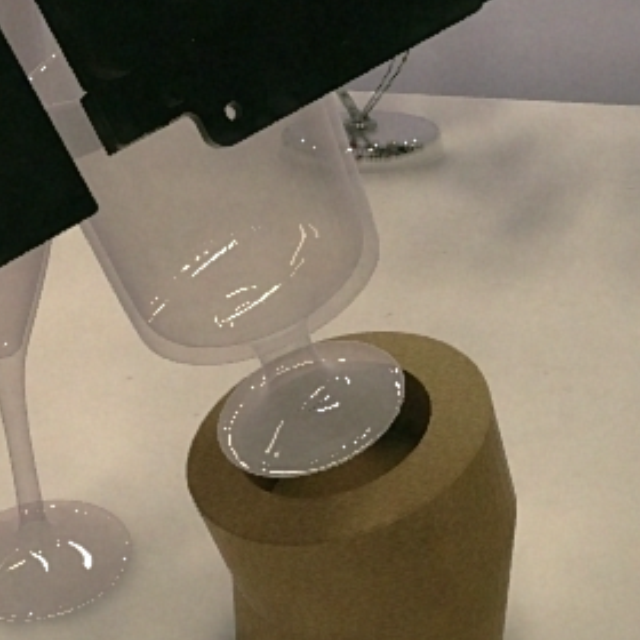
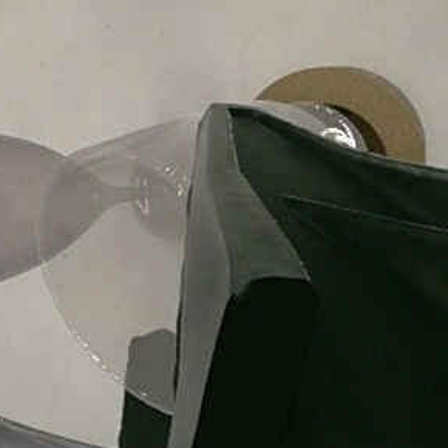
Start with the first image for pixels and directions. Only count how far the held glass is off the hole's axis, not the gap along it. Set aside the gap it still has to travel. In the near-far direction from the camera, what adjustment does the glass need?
Move it nearer the camera.
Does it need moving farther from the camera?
No.
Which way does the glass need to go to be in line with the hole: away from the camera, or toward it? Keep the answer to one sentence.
It needs to go toward the camera.
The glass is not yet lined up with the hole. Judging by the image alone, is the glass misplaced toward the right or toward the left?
Toward the left
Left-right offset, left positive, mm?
3.8 mm
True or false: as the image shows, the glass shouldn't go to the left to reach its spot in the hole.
True
